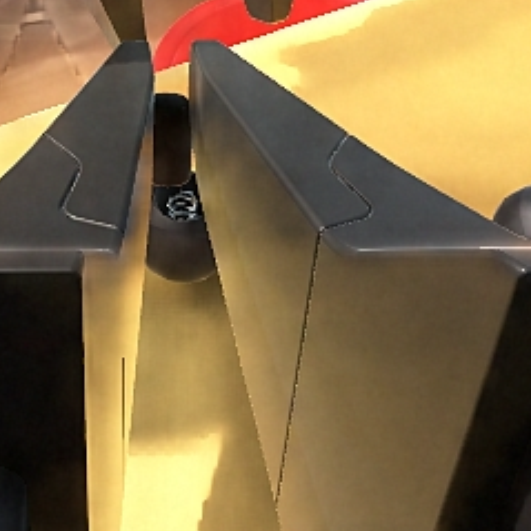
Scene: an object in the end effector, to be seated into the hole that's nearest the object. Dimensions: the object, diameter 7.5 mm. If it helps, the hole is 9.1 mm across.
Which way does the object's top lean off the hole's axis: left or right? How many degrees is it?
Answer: Right, 1 deg

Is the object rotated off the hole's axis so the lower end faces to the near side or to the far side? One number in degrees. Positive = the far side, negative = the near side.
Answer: -23

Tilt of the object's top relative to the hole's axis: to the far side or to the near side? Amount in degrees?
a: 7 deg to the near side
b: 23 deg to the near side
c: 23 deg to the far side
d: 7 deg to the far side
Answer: c

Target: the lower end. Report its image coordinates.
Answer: x=167, y=176

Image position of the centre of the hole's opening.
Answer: x=182, y=195

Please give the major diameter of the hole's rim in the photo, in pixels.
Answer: 57 px

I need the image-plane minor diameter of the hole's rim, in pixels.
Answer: 45 px

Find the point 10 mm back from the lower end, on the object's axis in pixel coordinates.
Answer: x=167, y=117

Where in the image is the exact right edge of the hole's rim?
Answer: x=211, y=196

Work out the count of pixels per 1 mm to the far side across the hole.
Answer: 4.9

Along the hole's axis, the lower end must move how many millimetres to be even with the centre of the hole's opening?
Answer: 4.5 mm

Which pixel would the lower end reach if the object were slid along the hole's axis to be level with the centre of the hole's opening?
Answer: x=167, y=195

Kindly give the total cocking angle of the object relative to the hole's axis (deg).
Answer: 23 deg
